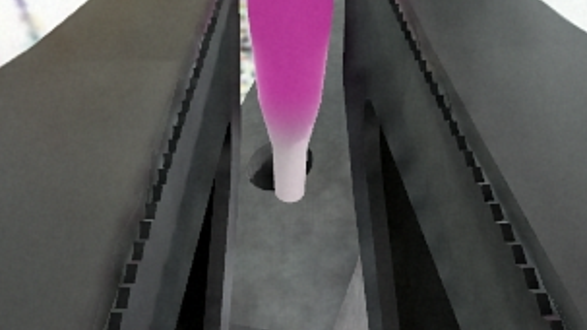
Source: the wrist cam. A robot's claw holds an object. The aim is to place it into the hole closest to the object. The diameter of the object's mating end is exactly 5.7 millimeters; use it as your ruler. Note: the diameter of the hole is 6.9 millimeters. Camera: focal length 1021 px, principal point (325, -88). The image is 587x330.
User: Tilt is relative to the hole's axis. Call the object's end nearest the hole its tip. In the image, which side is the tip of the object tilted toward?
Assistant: Left
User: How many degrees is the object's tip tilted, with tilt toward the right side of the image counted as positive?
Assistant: -11°
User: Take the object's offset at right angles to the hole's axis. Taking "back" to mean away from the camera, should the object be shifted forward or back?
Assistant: back
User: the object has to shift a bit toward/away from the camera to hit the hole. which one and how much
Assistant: away, 6.8 mm
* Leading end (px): (289, 191)
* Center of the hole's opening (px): (279, 164)
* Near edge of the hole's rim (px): (286, 188)
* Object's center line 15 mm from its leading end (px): (290, 71)
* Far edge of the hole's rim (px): (272, 141)
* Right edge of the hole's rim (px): (312, 153)
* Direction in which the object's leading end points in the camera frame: [-0.02, 0.84, 0.54]
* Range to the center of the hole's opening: 10.8 cm
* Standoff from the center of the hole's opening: 3.1 mm
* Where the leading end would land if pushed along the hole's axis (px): (296, 212)
